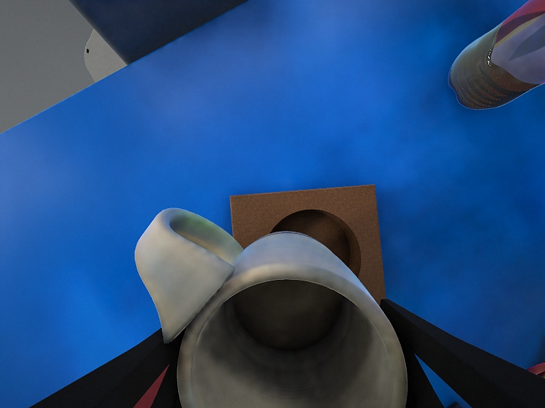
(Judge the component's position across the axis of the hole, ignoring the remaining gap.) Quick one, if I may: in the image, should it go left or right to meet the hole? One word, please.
right

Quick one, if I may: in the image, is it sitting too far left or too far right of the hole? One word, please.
left

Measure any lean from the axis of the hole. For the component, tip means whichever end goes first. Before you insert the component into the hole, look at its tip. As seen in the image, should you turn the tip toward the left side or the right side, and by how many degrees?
The left side, 4.7 degrees

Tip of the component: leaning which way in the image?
Right

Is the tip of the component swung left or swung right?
It's swung right.

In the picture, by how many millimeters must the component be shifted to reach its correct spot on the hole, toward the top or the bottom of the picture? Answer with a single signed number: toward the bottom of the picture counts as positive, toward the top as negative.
-15.3 mm

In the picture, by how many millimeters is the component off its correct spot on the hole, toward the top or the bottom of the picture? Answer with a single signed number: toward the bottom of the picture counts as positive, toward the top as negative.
+15.3 mm
